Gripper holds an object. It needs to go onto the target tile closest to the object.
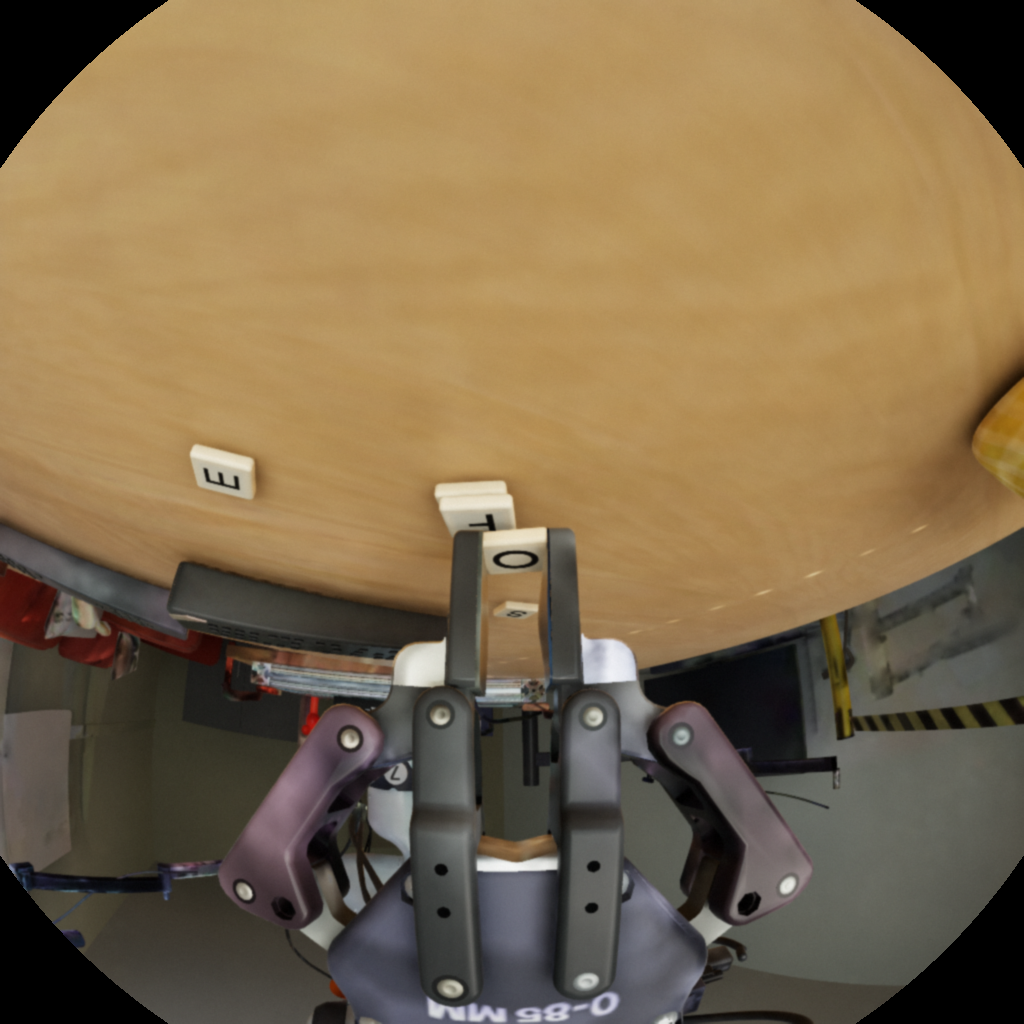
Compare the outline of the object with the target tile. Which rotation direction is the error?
Counterclockwise
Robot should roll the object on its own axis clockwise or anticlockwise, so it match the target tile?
clockwise
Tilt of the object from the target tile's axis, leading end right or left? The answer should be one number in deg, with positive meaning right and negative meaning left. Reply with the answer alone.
1
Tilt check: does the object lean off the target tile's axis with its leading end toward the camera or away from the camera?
away
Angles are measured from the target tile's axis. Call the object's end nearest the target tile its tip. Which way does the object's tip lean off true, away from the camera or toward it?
Away
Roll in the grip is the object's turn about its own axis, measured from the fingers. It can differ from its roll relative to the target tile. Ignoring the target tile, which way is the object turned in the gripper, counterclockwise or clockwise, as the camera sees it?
It's turned counterclockwise in the gripper.
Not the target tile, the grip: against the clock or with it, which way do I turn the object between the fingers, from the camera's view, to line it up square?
with
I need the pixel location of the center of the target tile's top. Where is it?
(479, 524)
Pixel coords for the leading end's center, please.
(515, 545)
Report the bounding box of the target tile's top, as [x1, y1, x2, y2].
[437, 506, 516, 540]
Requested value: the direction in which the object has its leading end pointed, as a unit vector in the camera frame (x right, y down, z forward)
[0.00, -0.85, 0.52]
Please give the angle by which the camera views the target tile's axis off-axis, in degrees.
64°
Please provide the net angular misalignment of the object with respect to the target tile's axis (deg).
4°
